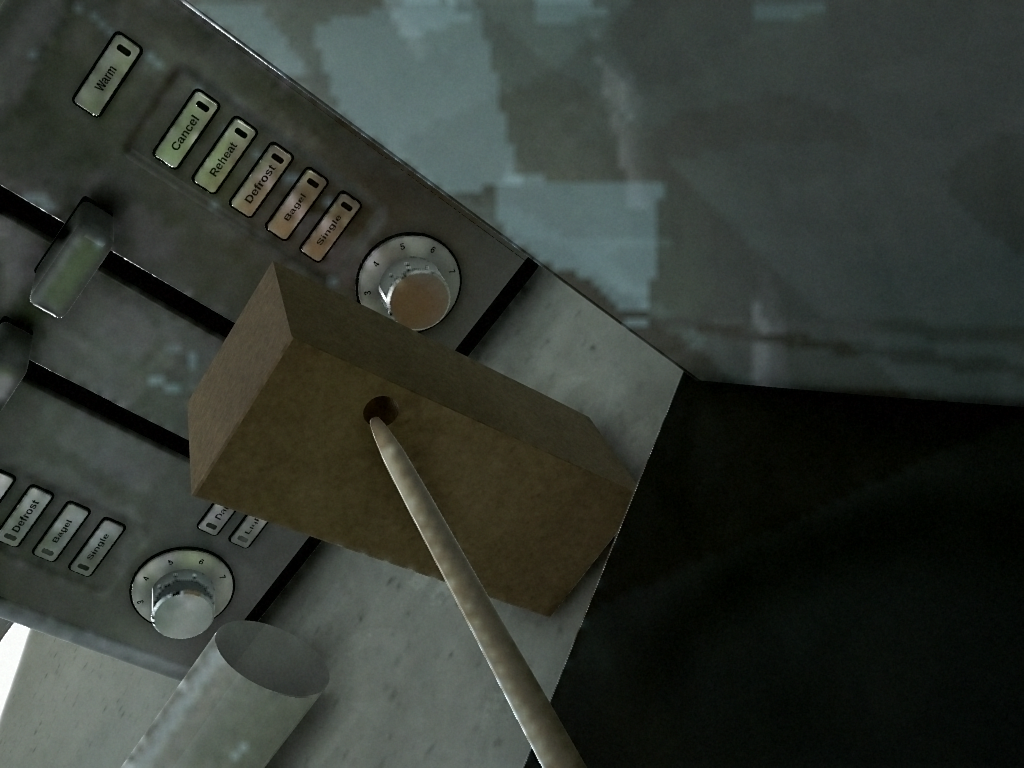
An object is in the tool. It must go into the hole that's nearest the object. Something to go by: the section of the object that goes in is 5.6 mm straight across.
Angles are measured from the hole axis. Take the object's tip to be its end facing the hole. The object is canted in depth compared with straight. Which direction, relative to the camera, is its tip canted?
Toward the camera
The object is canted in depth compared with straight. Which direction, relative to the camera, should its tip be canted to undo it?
Away from the camera
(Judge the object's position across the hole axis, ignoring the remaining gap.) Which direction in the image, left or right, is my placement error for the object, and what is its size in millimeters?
Left, 2.2 mm
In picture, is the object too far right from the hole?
No
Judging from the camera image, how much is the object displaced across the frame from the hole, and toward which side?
2.2 mm toward the left
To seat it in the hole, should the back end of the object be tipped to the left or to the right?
left
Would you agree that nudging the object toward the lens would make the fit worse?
No
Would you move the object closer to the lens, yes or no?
Yes
